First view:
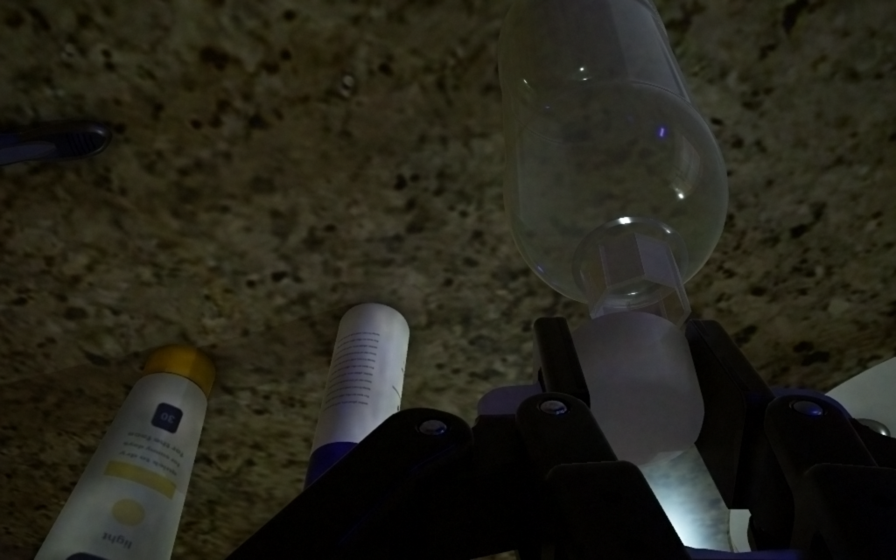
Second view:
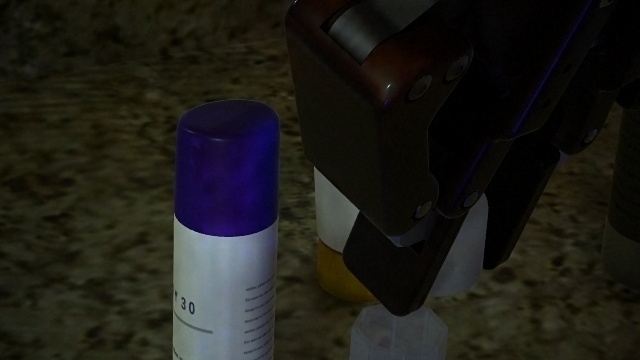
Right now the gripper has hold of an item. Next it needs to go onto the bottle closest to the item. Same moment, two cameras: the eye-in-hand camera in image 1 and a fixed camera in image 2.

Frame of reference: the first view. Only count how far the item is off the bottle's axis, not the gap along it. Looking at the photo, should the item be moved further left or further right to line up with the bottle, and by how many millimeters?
Further right, 5.9 mm
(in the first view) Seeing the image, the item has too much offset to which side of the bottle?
The left
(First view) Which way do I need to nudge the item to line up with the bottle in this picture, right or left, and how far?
Right, 5.9 mm
